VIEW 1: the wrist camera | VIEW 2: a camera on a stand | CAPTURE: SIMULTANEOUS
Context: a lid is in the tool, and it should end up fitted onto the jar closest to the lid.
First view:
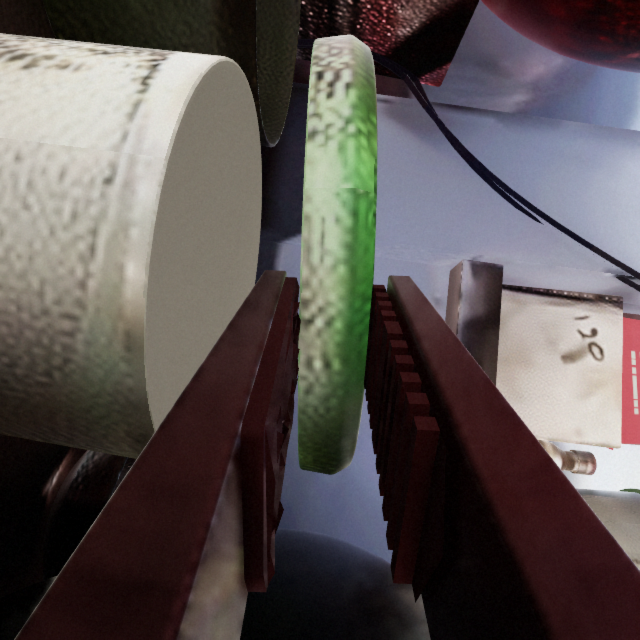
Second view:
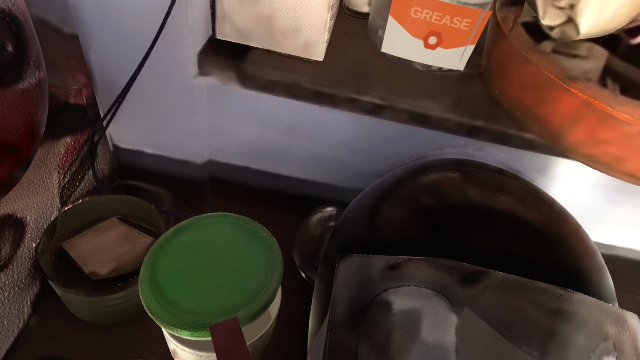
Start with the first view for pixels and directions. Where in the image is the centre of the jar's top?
(225, 272)
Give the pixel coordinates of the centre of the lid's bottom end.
(309, 267)
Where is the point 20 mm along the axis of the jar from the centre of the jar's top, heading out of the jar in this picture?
(291, 281)
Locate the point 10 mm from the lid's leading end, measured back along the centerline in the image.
(341, 268)
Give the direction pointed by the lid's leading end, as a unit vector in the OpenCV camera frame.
[-1.00, -0.04, 0.00]
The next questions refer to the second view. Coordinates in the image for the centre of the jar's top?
(220, 291)
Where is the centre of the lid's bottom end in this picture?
(214, 273)
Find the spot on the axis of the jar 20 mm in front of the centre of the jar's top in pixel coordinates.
(220, 280)
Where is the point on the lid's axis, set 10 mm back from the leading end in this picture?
(212, 267)
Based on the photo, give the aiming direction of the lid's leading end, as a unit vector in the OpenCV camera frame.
[-0.05, 0.69, 0.72]
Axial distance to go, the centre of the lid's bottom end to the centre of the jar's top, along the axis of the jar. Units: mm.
24.6 mm
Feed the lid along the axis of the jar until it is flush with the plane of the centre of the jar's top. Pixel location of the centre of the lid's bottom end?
(214, 287)
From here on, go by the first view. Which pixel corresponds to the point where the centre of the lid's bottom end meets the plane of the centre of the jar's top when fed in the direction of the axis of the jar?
(231, 256)
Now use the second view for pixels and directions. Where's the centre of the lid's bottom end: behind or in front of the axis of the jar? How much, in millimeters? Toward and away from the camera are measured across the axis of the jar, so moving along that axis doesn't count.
5.3 mm behind
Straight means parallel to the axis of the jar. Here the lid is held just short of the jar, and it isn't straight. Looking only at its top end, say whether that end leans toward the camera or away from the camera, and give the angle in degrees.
Away from the camera, 2°
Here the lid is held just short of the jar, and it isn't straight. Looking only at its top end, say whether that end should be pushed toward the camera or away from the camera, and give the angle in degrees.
Toward the camera, 2°
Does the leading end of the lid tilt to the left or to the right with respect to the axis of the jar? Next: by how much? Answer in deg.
6 deg right
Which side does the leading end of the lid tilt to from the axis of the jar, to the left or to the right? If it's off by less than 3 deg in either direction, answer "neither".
Right
